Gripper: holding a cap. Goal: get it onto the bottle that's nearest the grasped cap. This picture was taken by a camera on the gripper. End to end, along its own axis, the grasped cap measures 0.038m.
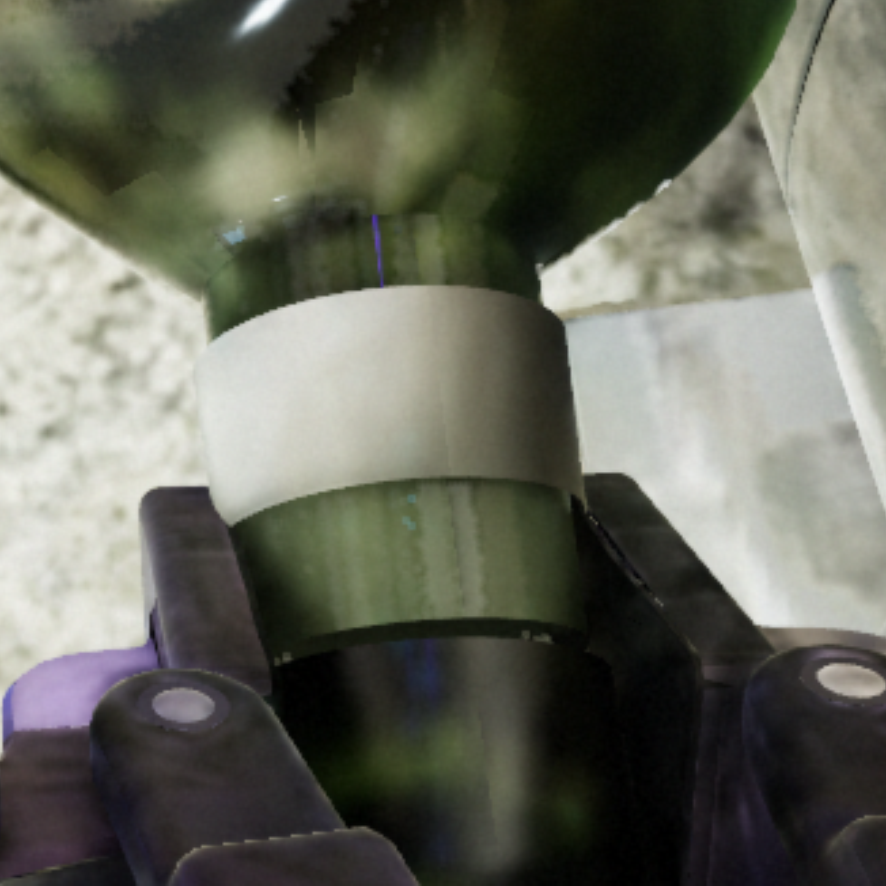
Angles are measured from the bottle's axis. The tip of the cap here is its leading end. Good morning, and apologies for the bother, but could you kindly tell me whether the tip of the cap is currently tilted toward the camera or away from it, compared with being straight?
Away

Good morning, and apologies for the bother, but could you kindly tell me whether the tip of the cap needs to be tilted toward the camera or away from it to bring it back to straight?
Toward
